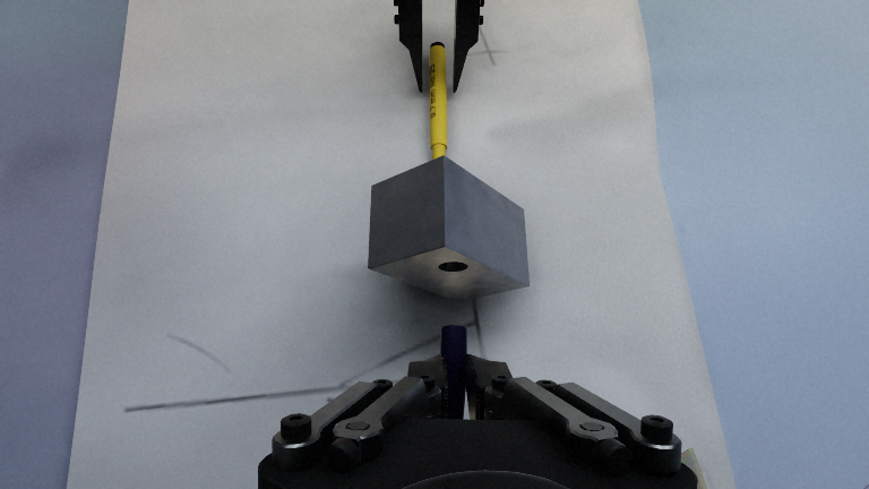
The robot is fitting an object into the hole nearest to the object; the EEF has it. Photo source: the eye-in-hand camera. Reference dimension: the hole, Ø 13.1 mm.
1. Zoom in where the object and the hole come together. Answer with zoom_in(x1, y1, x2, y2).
zoom_in(340, 190, 570, 420)
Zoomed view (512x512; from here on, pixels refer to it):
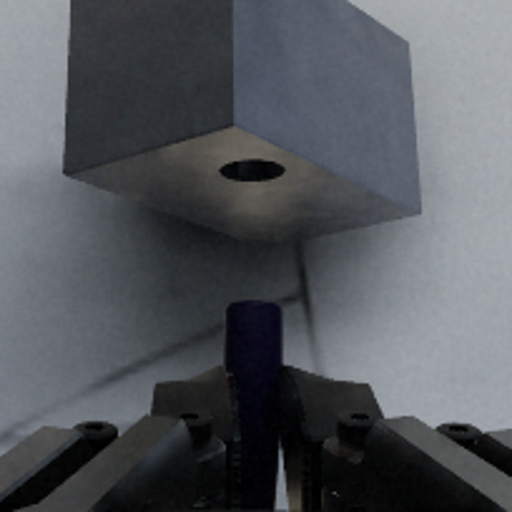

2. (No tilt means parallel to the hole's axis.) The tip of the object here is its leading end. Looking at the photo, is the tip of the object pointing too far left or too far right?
It's pointing too far right.

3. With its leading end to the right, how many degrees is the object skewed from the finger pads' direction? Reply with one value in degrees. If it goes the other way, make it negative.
1

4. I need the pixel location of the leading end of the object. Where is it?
x=253, y=306

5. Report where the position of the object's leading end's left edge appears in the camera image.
x=224, y=306

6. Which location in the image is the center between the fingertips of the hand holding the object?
x=252, y=378

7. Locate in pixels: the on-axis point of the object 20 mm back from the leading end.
x=252, y=414

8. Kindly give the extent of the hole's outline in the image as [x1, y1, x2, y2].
[219, 159, 285, 181]

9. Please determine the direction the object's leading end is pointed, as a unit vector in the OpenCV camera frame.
[0.02, -0.93, 0.35]

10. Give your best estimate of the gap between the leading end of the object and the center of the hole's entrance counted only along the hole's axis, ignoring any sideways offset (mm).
27.1 mm

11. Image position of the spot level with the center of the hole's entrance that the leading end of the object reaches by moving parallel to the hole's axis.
x=251, y=171

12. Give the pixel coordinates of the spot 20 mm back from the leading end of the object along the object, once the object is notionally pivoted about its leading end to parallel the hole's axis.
x=256, y=414
